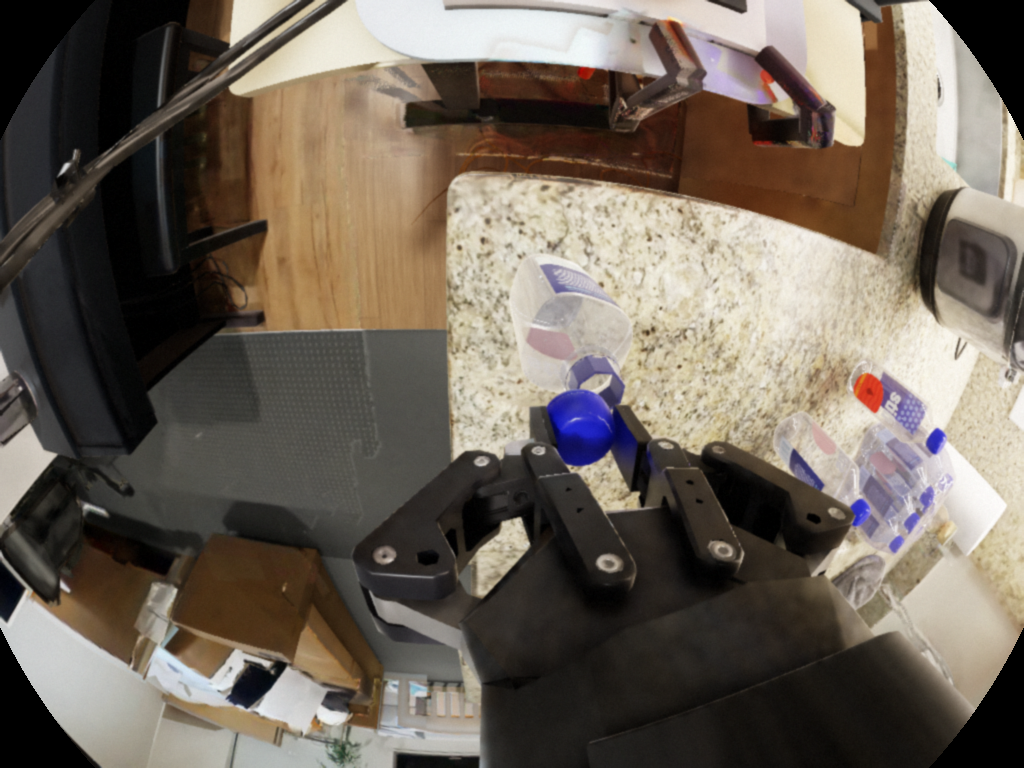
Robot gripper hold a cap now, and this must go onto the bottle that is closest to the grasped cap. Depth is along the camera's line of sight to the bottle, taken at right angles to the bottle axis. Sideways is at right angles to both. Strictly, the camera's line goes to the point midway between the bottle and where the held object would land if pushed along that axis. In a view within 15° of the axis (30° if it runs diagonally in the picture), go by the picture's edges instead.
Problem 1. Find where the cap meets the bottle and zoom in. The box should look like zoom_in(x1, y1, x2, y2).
zoom_in(490, 300, 680, 490)
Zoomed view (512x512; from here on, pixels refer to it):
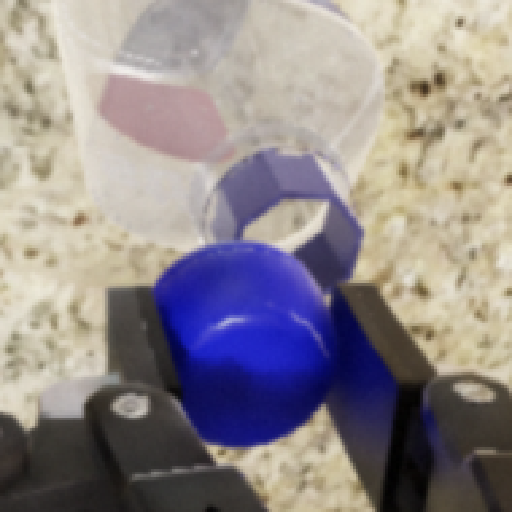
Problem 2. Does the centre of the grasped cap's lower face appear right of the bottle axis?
no
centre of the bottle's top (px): [296, 252]
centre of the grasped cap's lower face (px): [230, 315]
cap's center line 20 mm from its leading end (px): [250, 384]
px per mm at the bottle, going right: 5.4
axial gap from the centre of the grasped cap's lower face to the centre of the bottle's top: 14.2 mm
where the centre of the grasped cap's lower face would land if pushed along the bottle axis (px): [214, 270]
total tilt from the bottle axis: 4°
